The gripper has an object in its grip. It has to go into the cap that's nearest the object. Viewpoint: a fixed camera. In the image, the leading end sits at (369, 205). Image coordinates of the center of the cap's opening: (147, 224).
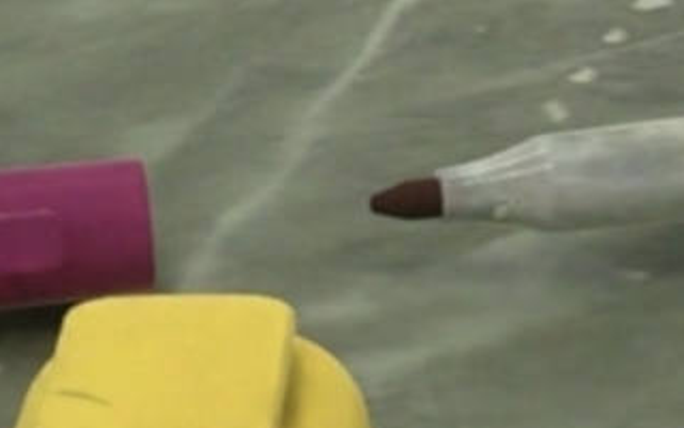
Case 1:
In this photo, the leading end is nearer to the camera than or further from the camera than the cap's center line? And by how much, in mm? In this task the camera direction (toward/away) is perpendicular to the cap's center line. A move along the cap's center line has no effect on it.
Hard to tell from this view: somewhere between 13.0 mm nearer and 1.0 mm nearer. I'd look again from closer, or from another side.
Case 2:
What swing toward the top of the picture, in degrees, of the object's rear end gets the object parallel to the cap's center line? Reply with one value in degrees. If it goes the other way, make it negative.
-1
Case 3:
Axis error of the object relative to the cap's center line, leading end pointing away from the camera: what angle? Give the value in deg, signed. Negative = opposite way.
0
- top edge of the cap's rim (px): (141, 166)
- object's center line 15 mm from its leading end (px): (557, 183)
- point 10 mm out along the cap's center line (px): (271, 212)
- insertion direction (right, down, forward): [-1.00, 0.10, -0.01]
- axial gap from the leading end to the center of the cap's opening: 17.2 mm
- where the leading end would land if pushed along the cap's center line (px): (152, 226)
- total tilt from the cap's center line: 1 degree
